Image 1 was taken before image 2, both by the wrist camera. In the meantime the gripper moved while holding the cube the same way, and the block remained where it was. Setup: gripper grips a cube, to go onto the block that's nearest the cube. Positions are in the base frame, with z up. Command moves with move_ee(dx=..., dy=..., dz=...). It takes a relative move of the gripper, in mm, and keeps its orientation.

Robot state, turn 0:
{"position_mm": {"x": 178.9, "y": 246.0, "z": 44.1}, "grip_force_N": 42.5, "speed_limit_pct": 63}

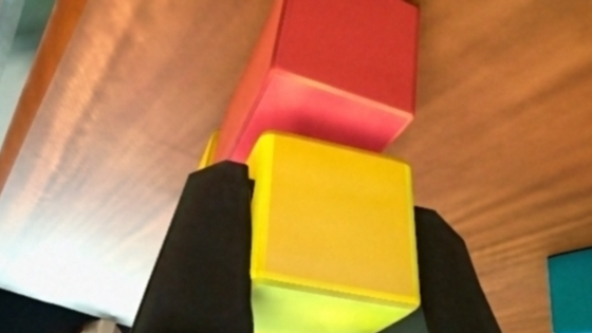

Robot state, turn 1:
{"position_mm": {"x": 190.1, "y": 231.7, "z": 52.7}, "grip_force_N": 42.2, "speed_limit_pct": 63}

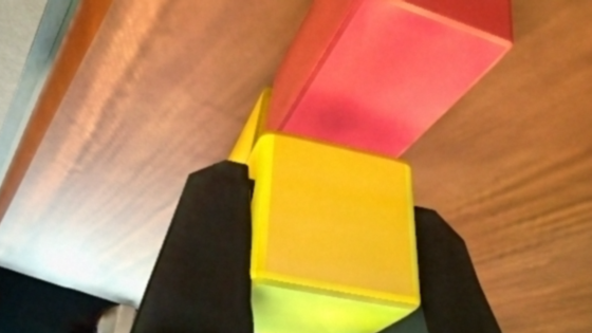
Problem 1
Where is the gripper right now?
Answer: {"x": 190.1, "y": 231.7, "z": 52.7}
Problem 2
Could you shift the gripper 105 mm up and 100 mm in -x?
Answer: move_ee(dx=-100.0, dy=0.0, dz=105.0)
